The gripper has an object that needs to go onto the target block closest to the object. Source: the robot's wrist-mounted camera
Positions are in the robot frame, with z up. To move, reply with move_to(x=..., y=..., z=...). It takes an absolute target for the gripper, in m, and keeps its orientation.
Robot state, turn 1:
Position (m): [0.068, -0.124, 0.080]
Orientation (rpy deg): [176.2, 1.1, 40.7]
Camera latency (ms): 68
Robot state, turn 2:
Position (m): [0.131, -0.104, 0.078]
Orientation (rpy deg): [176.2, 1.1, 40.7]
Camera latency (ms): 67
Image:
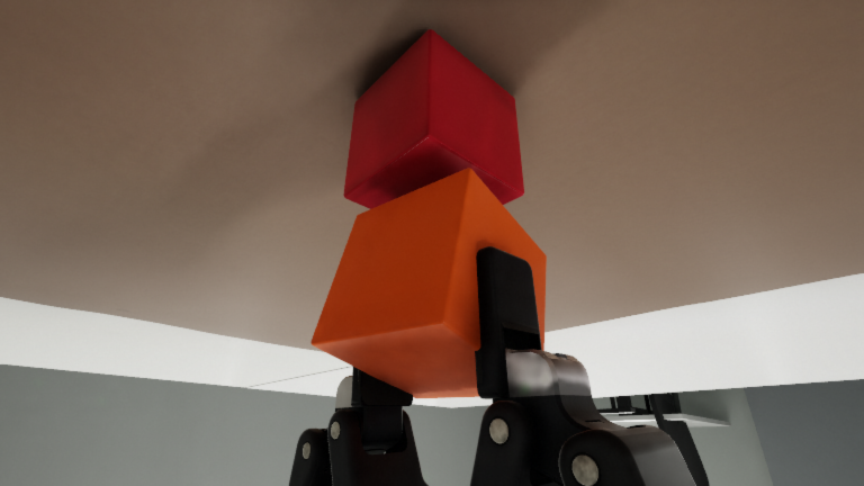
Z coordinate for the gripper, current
0.078 m
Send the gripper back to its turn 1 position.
move_to(x=0.068, y=-0.124, z=0.080)
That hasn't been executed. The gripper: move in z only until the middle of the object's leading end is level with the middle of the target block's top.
move_to(x=0.131, y=-0.104, z=0.063)
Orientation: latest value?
[176.2, 1.1, 40.7]
